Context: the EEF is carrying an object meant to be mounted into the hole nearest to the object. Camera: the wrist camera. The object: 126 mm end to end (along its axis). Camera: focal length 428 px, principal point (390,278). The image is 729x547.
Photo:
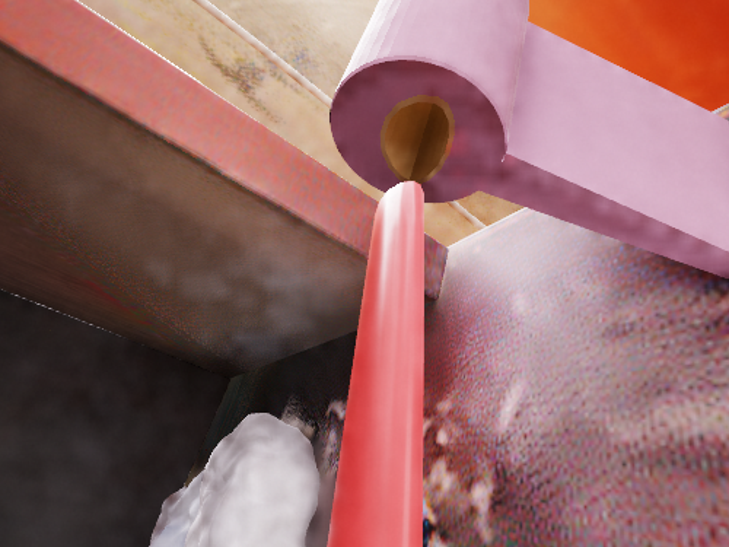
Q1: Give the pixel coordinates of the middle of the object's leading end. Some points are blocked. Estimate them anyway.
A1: (397,213)
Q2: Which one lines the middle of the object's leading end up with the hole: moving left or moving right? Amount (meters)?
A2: left, 0.0008 m
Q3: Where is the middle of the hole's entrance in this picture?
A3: (414,143)
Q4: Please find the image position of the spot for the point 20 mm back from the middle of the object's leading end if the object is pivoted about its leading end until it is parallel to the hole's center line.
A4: (361,331)
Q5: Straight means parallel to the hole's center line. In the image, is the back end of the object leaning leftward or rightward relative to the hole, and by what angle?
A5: Rightward, 9°
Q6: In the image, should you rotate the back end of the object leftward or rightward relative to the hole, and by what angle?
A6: Leftward, 9°
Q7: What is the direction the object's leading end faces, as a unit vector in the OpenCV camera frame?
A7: [0.06, -0.77, 0.63]
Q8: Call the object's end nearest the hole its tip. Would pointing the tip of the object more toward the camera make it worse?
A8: No
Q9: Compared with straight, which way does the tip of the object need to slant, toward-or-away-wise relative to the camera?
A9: Toward the camera
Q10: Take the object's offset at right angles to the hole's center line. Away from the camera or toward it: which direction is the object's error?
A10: Toward the camera.
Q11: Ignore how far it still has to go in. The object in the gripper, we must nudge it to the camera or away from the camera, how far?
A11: Away from the camera, 5.9 mm.
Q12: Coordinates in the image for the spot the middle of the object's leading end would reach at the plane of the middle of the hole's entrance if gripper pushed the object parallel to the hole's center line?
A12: (426,120)
